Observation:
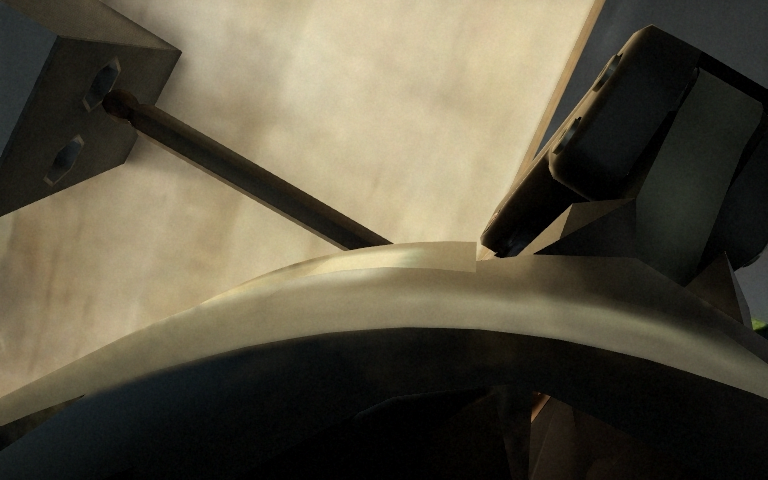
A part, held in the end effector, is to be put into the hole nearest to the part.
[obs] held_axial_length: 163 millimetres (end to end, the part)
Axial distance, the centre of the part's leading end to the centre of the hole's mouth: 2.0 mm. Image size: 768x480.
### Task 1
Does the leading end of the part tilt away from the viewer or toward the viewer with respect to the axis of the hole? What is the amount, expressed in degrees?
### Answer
away, 4°

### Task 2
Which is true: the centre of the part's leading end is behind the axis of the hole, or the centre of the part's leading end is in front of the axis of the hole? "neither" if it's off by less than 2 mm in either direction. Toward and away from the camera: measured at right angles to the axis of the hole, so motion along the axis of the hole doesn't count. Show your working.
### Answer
Leading end at (108, 98), hole at (102, 84)
Gap along the axis ≈ 2.0 mm
Pushed straight in, it lands at (101, 94)
Its miss has a component of 4.0 px away from the viewer
Scale that way ≈ 1.24 px/mm
Offset = 4.0 / 1.24 = 3.2 mm
Answer: behind

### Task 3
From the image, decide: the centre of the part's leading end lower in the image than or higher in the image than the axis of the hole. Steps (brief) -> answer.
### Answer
Leading end at (108, 98), hole at (102, 84)
Gap along the axis ≈ 2.0 mm
Pushed straight in, it lands at (101, 94)
Its miss has a component of 9.4 px toward the bottom of the picture
Scale that way ≈ 3.79 px/mm
Offset = 9.4 / 3.79 = 2.5 mm
Answer: lower

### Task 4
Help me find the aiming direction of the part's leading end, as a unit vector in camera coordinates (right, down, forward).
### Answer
[-0.85, -0.50, -0.15]
